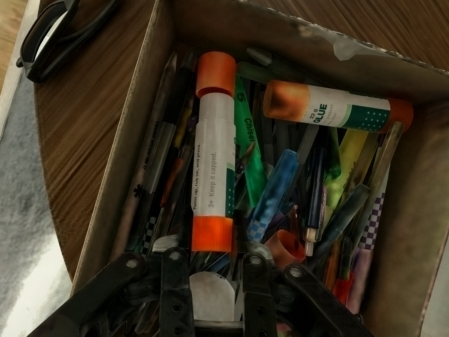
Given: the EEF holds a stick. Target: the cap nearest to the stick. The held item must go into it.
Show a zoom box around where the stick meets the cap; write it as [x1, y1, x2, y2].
[90, 70, 290, 270]
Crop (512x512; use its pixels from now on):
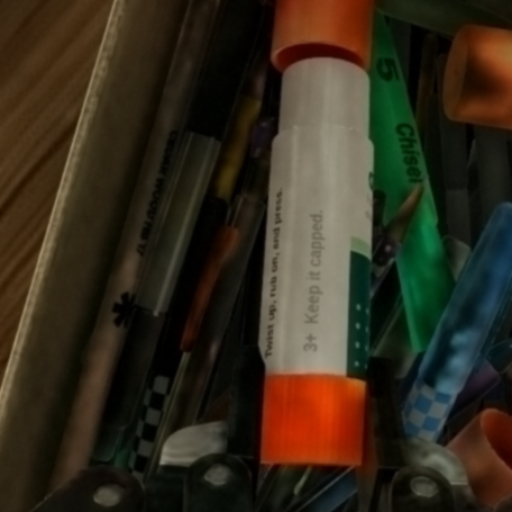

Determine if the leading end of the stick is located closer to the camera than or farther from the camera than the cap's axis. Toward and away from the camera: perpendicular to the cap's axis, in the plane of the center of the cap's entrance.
farther

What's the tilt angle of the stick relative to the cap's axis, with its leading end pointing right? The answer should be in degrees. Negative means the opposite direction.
-1

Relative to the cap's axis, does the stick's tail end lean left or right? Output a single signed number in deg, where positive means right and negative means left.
1

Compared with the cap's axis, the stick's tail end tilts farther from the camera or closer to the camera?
closer

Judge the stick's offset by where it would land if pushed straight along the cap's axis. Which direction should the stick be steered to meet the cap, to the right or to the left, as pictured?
It should be steered to the left.

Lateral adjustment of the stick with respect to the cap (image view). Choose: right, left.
Left
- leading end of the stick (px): [326, 81]
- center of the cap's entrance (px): [320, 64]
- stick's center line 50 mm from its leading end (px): [317, 260]
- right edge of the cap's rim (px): [365, 68]
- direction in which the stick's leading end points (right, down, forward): [0.03, -0.95, 0.30]
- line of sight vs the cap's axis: 65°
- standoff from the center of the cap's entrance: 4 mm
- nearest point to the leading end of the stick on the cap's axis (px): [319, 76]
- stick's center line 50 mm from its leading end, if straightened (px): [312, 265]
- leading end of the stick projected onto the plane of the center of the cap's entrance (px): [326, 68]
